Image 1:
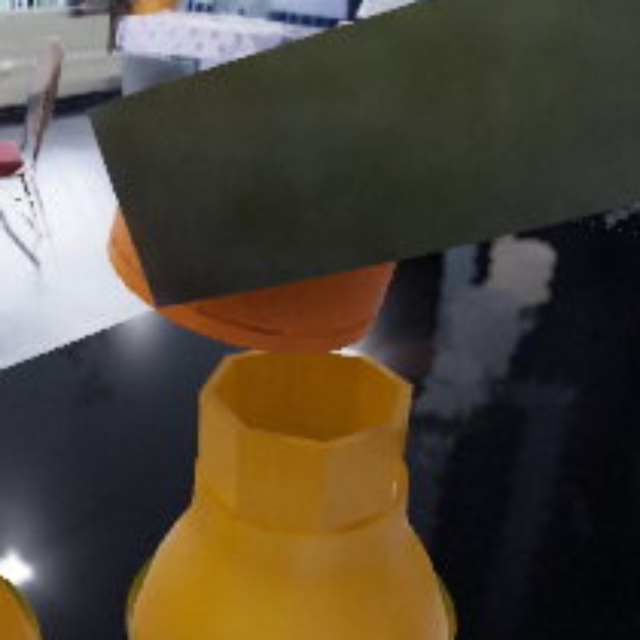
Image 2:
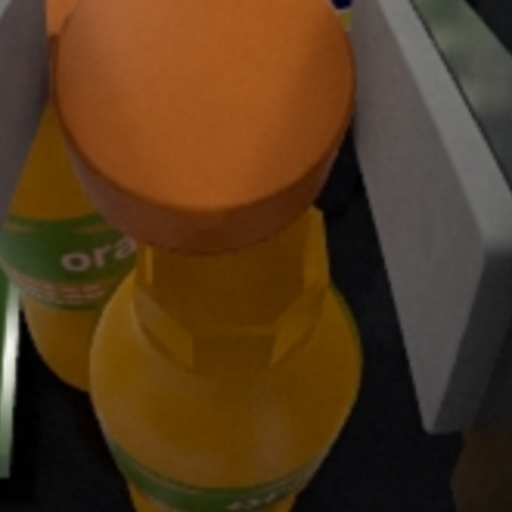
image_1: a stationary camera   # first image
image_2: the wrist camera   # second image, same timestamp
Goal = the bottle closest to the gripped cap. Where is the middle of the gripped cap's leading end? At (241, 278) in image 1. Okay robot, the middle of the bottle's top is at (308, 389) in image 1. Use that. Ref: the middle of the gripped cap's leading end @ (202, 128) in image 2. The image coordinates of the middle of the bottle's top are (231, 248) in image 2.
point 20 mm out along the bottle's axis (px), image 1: (318, 242)
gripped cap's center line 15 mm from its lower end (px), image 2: (203, 73)
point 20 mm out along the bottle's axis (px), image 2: (238, 162)
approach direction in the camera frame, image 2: [0.01, 0.64, 0.76]
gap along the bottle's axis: 16 mm
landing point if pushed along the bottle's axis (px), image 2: (201, 196)
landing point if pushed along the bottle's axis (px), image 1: (237, 393)
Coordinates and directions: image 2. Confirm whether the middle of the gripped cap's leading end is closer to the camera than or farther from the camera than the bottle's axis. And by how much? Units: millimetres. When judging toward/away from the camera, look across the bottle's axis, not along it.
farther, 8 mm
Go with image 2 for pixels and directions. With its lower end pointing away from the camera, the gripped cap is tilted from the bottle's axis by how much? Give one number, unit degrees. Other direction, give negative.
14
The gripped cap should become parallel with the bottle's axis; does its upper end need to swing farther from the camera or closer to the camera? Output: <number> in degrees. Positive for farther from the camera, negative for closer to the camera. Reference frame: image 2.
14
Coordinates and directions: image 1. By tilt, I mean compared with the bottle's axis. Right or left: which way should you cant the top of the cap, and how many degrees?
Left, 14 degrees
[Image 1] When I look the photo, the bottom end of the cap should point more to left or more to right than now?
right
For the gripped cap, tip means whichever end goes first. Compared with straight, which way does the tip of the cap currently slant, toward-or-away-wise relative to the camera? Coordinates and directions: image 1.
Away from the camera
